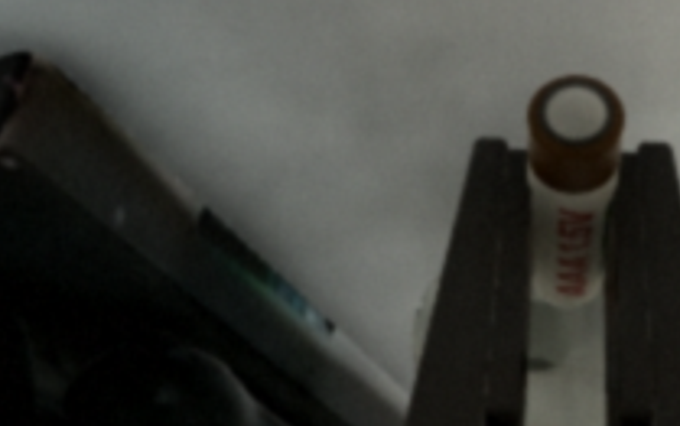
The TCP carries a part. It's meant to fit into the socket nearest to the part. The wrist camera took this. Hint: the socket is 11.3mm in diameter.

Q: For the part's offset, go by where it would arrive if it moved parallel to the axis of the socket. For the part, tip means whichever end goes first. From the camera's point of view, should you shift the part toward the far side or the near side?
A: The near side

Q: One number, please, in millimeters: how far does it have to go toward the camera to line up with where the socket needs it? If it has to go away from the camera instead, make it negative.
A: +3.6 mm

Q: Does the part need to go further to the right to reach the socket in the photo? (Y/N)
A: N

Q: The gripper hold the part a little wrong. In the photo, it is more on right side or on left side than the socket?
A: Right side

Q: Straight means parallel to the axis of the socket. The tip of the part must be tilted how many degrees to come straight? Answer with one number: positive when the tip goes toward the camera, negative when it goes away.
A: +9°

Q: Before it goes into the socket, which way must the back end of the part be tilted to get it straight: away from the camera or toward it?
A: The back end must be tilted 9° away from the camera.
